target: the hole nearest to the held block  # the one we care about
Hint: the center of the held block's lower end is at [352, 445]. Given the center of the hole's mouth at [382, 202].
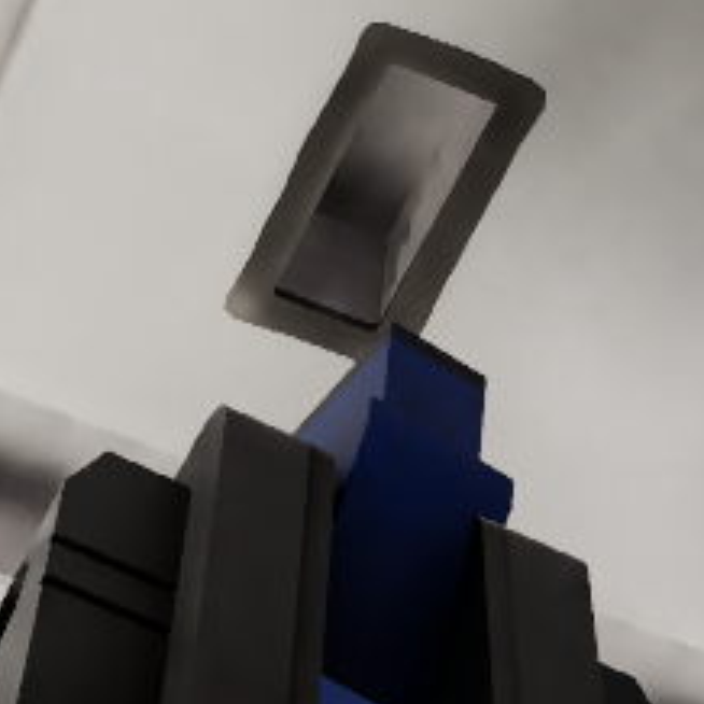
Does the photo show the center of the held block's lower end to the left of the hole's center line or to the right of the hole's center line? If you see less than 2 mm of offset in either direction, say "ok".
ok

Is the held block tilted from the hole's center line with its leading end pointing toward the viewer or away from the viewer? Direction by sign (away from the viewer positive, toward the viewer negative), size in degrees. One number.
-0.2

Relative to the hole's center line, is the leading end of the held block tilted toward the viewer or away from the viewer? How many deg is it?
Toward, 0.2 degrees

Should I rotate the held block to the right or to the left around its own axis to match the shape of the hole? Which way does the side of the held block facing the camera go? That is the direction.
Left

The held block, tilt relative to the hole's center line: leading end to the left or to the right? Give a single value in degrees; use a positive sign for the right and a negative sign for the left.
0.7

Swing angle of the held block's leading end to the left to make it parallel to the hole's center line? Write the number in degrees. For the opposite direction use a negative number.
0.7

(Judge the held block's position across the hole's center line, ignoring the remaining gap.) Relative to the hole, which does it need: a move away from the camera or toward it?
toward

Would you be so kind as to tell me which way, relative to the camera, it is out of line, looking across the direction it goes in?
Away from the camera

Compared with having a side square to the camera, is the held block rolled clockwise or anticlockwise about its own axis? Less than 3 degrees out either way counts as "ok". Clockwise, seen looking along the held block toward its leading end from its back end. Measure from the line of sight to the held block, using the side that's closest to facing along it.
Clockwise
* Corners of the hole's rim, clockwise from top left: [389, 60], [502, 104], [376, 335], [269, 295]
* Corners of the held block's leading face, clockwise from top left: [393, 320], [488, 377], [314, 563], [223, 510]
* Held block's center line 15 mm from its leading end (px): [330, 611]
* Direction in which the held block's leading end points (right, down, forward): [0.12, -0.66, 0.74]
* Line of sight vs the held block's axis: 39.0 degrees
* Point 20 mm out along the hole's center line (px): [360, 397]
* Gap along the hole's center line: 0.0184 m
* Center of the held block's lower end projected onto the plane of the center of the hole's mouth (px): [373, 266]
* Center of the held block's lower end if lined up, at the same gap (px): [362, 380]
